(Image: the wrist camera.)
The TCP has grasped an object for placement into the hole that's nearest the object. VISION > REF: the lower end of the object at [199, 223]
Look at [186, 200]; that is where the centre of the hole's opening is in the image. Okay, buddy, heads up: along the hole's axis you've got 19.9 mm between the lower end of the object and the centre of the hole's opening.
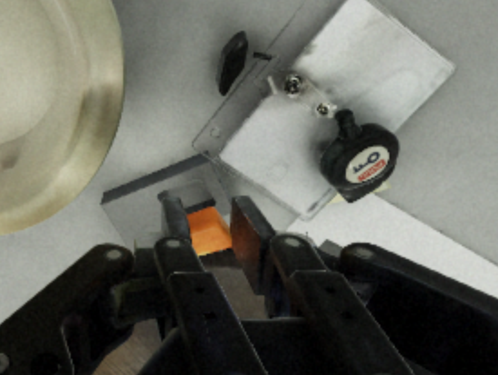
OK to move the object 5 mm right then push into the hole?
No. That move goes the wrong way. Tilt the object's tail end 7° towards the camera, pivoting on its leading end. Move the object 5 mm left. Then guide it straight in.
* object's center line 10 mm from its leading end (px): [201, 240]
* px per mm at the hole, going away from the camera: 1.8
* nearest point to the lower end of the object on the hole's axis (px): [188, 224]
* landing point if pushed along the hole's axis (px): [197, 198]
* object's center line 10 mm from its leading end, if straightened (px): [201, 237]
